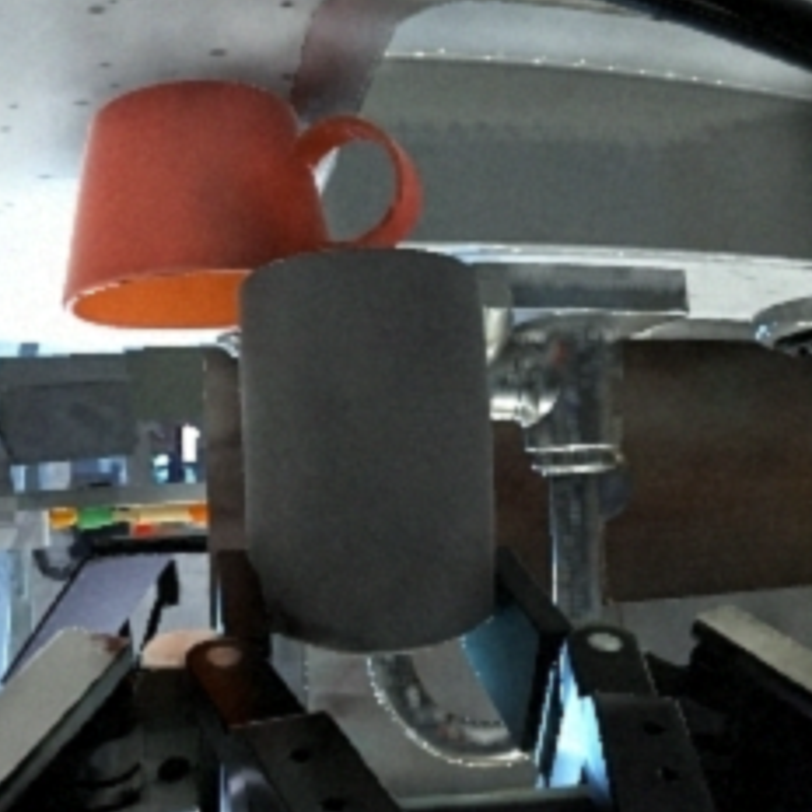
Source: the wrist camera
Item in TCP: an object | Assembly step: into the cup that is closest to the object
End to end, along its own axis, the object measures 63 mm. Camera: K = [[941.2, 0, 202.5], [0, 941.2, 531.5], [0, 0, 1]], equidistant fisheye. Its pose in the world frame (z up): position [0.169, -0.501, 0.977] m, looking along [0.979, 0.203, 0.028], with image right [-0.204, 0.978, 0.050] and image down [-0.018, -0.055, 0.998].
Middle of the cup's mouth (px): (202, 305)
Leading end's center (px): (358, 284)
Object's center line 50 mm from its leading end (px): (373, 568)
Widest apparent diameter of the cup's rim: 261 px
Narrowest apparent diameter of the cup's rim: 55 px
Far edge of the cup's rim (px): (212, 329)
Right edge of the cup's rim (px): (334, 298)
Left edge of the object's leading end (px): (237, 288)
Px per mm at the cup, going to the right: 4.8
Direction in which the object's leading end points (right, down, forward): [-0.03, -1.00, 0.03]
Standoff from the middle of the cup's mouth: 3.4 mm
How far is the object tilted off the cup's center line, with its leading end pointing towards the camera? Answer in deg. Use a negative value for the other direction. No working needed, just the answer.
-3.4
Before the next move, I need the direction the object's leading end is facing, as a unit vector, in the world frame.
[0.05, 0.03, -1.00]
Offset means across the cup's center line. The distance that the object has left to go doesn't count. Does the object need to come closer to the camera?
No.
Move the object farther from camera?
Yes
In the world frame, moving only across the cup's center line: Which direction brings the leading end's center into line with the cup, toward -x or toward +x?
+x
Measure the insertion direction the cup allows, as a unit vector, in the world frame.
[0.00, 0.00, -1.00]
